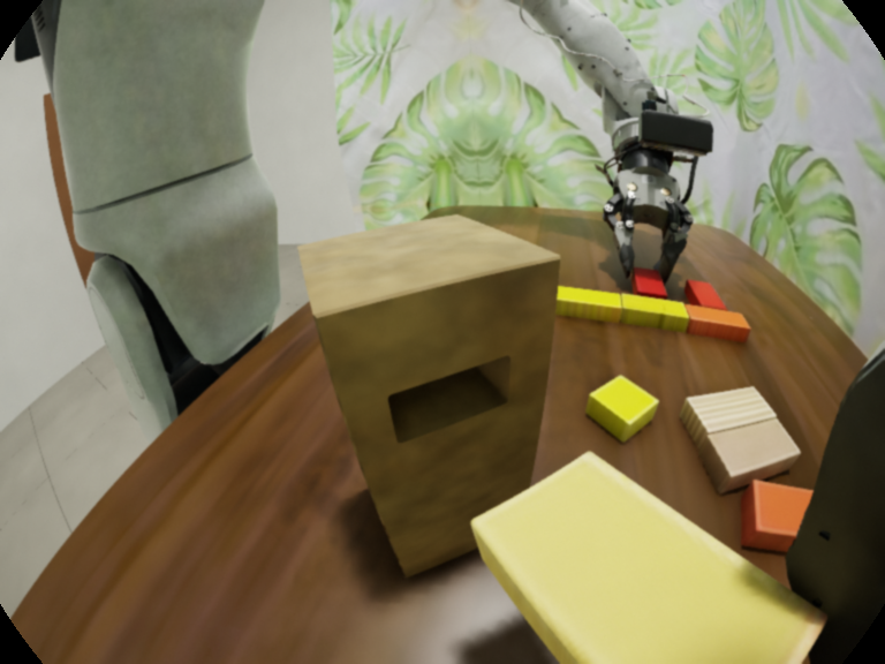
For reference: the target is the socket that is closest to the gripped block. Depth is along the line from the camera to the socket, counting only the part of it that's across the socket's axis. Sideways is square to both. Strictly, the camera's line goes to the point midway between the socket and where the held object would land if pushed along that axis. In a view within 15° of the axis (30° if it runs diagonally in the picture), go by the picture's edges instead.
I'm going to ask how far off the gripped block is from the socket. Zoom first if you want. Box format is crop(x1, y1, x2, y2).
crop(300, 184, 780, 664)
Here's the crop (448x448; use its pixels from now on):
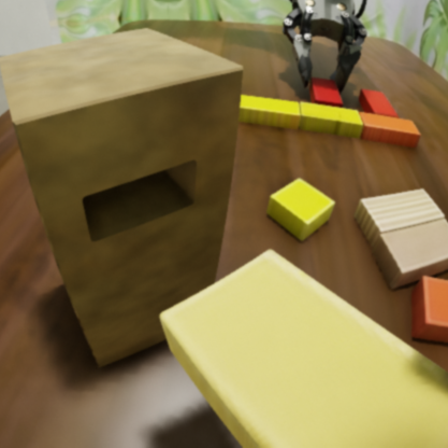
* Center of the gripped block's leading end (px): [220, 299]
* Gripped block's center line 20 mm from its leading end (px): [278, 357]
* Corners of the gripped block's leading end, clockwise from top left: [156, 312], [270, 246], [269, 287], [168, 348]
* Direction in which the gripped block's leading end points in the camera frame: [-0.38, -0.24, 0.89]
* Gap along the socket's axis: 27.8 mm
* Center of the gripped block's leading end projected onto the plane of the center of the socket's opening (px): [162, 225]
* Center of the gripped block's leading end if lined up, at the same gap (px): [206, 282]

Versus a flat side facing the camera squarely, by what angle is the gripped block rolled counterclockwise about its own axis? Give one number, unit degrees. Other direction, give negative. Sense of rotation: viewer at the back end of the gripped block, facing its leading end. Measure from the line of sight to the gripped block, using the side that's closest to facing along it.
-22.0

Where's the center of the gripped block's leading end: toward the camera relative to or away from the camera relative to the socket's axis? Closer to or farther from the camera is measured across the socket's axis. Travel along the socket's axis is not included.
Away

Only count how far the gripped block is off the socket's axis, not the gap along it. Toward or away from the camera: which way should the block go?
Toward the camera

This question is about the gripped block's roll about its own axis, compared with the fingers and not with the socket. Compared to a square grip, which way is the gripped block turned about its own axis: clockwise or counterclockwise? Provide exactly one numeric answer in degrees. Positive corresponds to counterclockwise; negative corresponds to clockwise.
5.8

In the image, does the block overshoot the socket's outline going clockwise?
No.

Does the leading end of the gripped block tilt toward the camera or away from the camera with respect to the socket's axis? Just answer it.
Away

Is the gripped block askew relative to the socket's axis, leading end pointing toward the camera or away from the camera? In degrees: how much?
12.0° away
